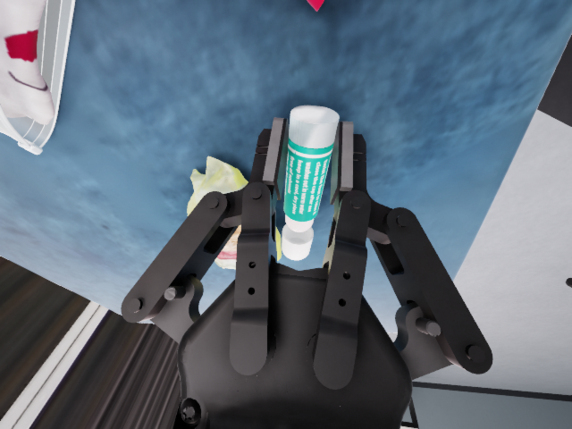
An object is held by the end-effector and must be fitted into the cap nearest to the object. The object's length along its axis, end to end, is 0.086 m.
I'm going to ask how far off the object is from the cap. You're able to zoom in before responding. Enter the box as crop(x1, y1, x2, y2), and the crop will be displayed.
crop(210, 110, 380, 280)
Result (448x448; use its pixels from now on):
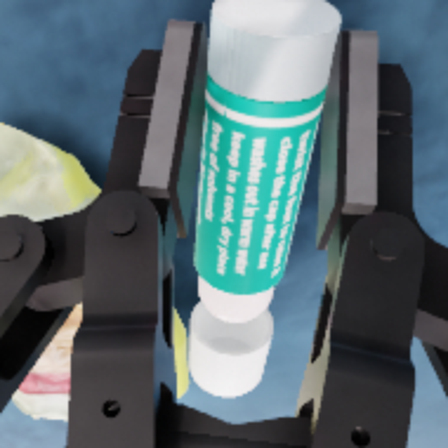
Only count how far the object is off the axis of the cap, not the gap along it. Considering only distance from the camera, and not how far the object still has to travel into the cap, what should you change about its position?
Move it closer to the camera
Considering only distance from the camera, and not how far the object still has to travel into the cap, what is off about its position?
It is too far from the camera
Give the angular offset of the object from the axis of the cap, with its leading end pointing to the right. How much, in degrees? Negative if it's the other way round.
-1
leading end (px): [233, 299]
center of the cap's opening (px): [232, 321]
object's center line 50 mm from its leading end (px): [254, 163]
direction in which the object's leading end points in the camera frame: [-0.06, 0.70, 0.72]
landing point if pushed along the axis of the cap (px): [231, 316]
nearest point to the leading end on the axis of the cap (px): [234, 304]
